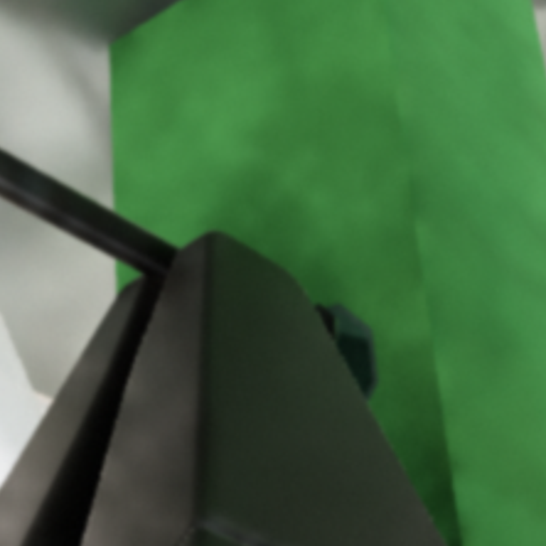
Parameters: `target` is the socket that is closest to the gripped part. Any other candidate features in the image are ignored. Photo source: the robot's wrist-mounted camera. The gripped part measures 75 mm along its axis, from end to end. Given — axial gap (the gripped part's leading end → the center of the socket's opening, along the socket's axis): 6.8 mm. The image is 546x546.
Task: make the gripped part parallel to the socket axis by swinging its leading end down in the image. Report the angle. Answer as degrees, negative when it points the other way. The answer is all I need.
-11.1
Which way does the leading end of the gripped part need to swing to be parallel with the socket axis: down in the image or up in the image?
up
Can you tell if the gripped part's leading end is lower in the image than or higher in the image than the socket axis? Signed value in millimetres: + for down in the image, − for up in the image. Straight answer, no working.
-2.1
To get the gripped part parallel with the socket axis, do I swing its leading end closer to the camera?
no
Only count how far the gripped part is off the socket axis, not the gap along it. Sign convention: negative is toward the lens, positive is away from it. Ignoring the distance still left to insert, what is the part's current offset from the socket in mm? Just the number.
-4.1
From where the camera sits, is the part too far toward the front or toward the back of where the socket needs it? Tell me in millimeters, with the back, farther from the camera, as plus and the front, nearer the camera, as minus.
-4.1 mm
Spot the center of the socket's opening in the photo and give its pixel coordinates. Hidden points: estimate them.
(326, 370)
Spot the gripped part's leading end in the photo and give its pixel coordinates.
(313, 343)
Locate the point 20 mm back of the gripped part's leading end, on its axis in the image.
(146, 252)
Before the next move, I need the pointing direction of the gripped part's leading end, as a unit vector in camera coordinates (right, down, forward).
[0.72, 0.46, 0.52]
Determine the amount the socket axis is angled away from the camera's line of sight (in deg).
42.4
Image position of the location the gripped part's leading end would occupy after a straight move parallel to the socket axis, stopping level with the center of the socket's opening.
(364, 355)
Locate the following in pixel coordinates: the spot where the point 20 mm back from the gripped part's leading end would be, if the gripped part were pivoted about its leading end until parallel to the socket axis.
(141, 301)
